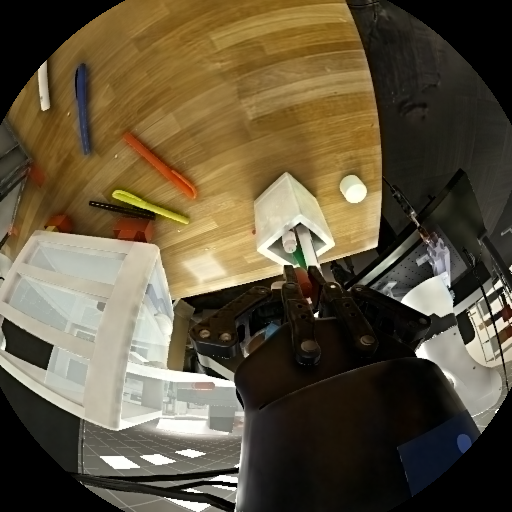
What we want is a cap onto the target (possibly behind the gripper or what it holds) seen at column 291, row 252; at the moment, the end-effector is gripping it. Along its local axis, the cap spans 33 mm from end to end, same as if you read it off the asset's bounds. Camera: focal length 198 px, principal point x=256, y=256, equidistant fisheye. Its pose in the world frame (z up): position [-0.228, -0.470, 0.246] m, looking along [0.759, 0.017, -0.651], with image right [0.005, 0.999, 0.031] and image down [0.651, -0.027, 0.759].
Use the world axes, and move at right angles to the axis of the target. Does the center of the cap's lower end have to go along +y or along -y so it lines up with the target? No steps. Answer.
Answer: -y
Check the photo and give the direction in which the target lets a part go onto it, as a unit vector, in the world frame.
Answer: [0.00, 0.00, -1.00]
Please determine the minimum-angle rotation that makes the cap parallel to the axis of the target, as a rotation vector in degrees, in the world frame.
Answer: [-4, 33, 0]
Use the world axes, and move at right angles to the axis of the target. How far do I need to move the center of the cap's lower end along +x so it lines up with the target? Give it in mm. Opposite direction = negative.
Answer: -1.6
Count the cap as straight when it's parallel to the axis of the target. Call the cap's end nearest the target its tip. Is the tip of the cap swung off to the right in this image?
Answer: No.
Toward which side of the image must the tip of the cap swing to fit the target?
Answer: Right
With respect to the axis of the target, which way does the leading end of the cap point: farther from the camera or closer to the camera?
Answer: farther
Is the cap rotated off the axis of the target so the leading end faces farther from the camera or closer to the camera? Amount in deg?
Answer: farther, 33°
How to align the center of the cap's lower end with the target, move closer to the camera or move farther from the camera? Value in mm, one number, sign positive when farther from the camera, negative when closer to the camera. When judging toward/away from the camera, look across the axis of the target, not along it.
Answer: -2.4
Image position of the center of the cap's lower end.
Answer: x=298, y=275
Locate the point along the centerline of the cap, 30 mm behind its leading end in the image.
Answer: x=304, y=289
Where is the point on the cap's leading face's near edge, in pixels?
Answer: x=296, y=267
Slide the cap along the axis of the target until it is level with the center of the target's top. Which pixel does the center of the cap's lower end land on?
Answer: x=293, y=253
